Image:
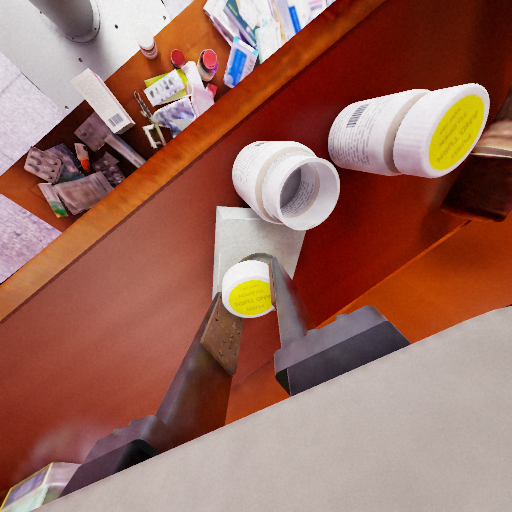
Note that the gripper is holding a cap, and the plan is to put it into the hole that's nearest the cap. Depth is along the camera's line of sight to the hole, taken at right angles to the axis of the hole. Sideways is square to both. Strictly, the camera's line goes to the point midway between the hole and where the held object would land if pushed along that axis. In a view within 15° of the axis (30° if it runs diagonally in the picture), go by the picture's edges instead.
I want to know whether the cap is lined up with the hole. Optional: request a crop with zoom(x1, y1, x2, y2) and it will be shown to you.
zoom(180, 180, 340, 340)
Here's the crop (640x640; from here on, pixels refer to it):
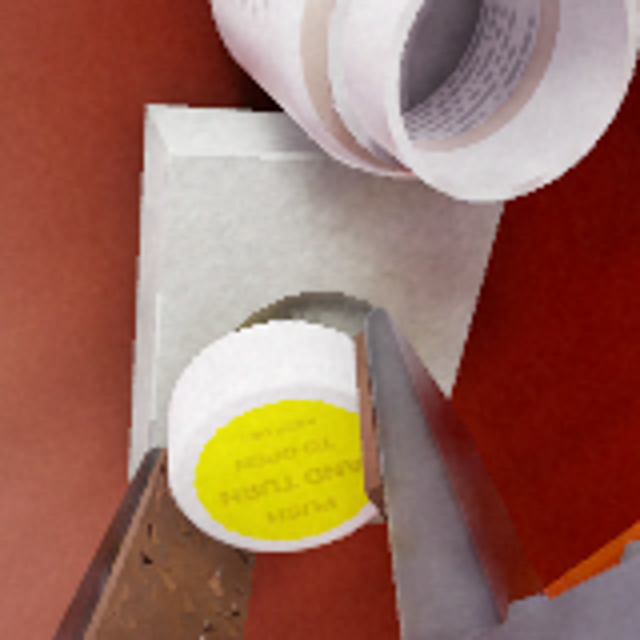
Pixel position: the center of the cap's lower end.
(280, 412)
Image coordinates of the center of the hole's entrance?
(306, 380)
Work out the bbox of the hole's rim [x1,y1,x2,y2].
[206, 291, 398, 459]
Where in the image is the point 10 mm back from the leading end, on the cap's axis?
(286, 452)
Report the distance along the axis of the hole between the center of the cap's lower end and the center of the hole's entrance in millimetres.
17 mm
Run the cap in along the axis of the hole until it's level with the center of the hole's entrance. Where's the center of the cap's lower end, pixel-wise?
(255, 357)
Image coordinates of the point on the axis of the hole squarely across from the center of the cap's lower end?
(335, 435)
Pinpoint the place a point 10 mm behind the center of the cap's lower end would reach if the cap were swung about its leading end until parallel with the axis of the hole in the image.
(297, 449)
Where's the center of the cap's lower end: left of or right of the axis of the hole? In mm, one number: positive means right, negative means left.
-7
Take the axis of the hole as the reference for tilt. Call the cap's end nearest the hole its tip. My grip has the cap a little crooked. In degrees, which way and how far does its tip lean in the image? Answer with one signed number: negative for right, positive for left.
-10°
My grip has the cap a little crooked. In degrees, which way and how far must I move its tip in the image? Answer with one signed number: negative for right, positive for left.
10°
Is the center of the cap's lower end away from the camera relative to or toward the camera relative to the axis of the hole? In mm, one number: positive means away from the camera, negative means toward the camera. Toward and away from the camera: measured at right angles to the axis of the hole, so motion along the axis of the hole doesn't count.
-11
